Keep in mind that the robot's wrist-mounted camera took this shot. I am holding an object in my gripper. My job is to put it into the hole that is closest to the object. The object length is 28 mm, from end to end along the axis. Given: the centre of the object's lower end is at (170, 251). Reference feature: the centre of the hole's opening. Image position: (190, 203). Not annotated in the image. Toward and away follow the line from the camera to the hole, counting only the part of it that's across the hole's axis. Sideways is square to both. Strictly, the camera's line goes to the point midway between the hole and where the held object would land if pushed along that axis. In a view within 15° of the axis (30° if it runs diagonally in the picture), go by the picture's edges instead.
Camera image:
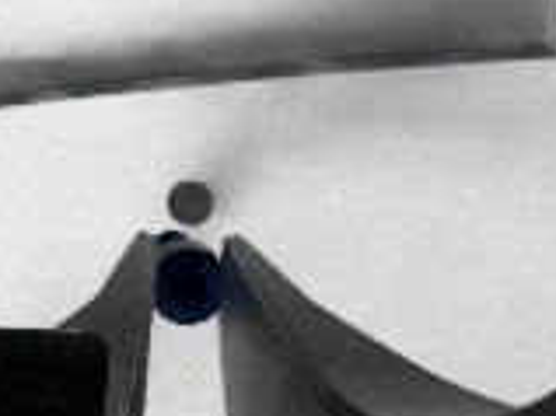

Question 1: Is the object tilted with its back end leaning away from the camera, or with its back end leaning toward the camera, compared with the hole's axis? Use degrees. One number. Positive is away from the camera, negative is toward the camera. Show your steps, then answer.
Leading end at (170, 251)
20 mm back along its center line: (183, 275)
If it were straight, that would be at (156, 289)
The difference has a component of 21.1 px toward the camera
At about 5.57 px/mm, that's 21.1 / 5.57 = 3.8 mm
Its back end leans asin(3.8 / 20) = 11° that way, so its leading end points away from the camera
Answer: -11
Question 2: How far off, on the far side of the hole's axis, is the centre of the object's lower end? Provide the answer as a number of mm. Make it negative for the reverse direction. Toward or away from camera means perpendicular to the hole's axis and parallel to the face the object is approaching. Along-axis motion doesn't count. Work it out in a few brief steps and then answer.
Leading end at (170, 251), hole at (190, 203)
Gap along the axis ≈ 7.4 mm
Pushed straight in, it lands at (175, 238)
Its miss has a component of 38.6 px away from the camera
Scale that way ≈ 4.91 px/mm
Offset = 38.6 / 4.91 = 7.9 mm
Answer: 7.9
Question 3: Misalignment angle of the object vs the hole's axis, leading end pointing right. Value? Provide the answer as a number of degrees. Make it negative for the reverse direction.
-10
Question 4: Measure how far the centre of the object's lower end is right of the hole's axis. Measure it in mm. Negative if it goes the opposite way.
-0.2
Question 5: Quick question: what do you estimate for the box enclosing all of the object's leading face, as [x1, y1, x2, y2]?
[149, 229, 192, 272]
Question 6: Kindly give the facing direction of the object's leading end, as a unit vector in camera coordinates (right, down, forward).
[-0.17, -0.20, 0.97]
